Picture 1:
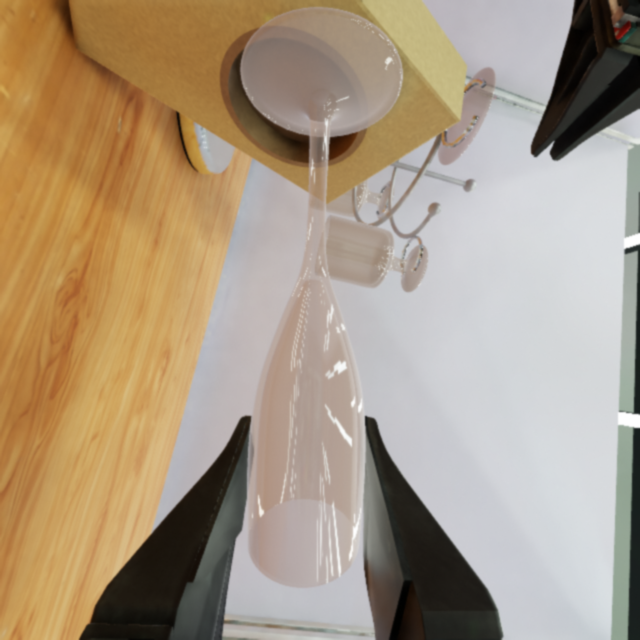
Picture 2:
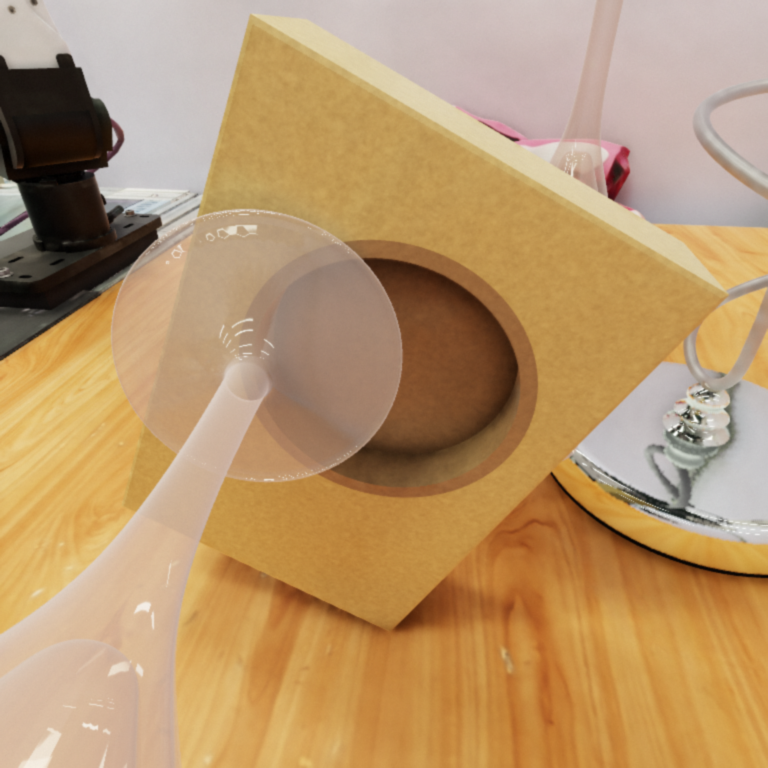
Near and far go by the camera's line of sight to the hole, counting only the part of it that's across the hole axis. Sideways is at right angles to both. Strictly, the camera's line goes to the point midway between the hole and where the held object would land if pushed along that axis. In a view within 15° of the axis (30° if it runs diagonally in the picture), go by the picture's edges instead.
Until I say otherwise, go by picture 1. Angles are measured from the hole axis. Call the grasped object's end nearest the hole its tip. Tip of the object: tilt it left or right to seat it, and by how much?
Right by 11.9°
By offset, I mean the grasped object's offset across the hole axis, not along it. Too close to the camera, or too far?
Too close.
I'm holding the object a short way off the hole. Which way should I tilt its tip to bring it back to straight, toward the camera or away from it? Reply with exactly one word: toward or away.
away
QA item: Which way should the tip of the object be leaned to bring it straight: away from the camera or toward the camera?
The tip should be leaned 11.8° away from the camera.
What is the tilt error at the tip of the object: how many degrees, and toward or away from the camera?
11.8° toward the camera
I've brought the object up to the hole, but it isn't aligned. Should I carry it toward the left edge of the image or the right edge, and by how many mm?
The left edge, 9.1 mm
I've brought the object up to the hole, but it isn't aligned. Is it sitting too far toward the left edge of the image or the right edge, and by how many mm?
The right edge, 9.1 mm
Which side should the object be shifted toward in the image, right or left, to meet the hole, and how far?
Left, 9.1 mm
